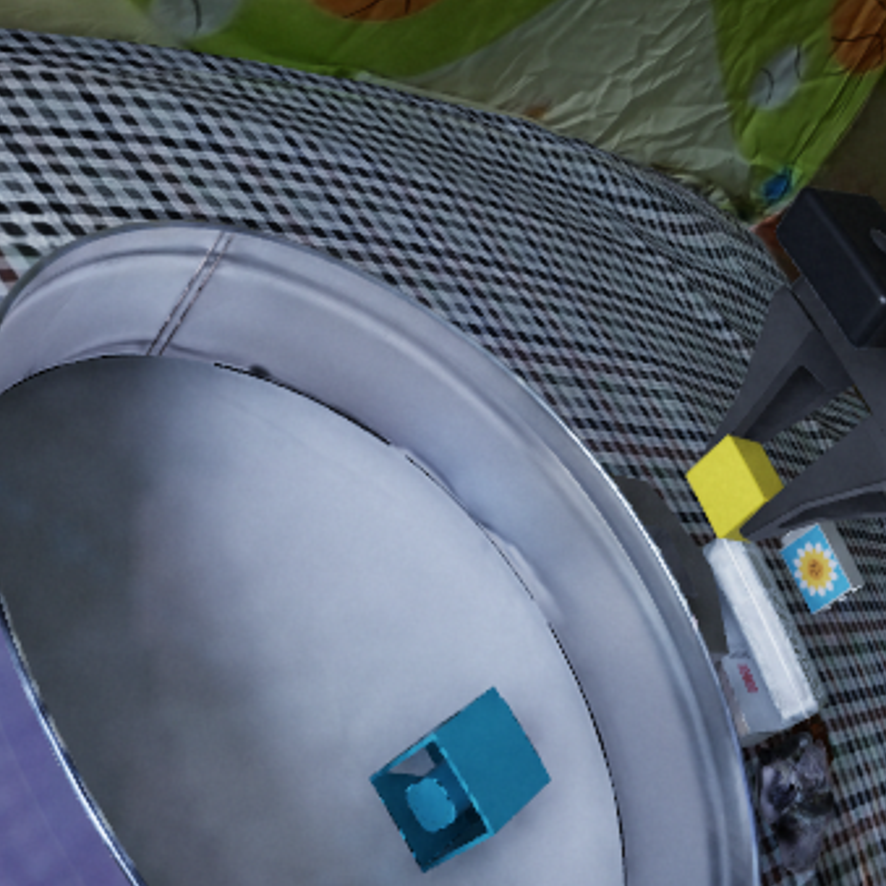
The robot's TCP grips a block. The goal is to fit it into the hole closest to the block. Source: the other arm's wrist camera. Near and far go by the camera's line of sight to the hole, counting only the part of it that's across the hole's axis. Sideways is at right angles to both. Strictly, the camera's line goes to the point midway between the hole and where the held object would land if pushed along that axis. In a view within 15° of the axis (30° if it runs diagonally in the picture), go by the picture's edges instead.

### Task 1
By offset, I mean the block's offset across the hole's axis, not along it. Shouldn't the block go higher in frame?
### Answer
No
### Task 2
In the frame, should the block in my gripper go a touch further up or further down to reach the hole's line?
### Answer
down
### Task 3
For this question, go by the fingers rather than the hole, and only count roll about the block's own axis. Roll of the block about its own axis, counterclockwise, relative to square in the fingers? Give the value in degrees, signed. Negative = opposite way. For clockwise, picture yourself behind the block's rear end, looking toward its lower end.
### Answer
-1
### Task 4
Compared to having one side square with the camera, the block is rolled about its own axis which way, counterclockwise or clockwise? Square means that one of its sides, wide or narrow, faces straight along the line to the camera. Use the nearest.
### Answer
Clockwise
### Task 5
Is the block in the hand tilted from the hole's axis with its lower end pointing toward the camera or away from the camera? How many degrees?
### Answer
Away, 3°
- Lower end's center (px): (717, 509)
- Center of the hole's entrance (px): (665, 560)
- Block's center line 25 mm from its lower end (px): (759, 473)
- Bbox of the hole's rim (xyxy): [630, 522, 699, 598]
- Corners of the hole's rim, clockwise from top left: (630, 522), (665, 528), (699, 598), (664, 594)
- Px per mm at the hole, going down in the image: 2.7
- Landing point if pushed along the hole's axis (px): (662, 553)
